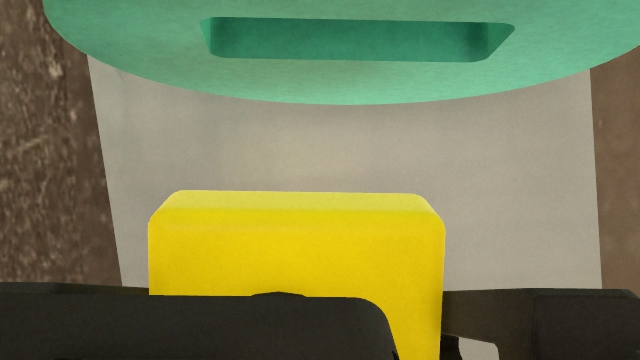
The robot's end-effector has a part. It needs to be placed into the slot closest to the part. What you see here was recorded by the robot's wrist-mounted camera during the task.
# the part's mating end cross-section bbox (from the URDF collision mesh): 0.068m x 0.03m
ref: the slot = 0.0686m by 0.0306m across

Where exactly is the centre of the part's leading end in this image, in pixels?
[298, 199]
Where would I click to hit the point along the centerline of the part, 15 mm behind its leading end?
[297, 260]
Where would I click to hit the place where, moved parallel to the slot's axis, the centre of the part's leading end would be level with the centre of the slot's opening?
[299, 55]
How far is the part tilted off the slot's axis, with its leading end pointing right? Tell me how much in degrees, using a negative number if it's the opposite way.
1
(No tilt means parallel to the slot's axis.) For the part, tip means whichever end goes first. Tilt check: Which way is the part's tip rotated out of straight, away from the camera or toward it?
The tip is rotated 17° toward the camera.
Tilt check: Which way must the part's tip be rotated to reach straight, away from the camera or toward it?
The tip must be rotated 17° away from the camera.
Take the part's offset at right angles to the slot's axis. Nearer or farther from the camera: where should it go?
nearer
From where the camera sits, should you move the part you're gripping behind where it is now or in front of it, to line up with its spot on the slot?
In front
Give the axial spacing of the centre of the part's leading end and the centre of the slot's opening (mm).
36
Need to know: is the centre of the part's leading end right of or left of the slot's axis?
left
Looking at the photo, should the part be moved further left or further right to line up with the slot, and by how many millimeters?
Further right, 13 mm
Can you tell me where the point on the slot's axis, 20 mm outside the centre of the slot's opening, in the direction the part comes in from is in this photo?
[354, 127]
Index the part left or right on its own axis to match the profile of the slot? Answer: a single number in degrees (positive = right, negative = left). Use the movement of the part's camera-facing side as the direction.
1
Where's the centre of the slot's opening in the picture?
[354, 41]
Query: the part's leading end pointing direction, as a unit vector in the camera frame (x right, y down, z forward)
[0.02, -0.99, -0.17]
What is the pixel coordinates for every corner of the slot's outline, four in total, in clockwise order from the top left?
[196, 16], [521, 23], [483, 62], [211, 57]
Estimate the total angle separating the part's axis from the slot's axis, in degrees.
17
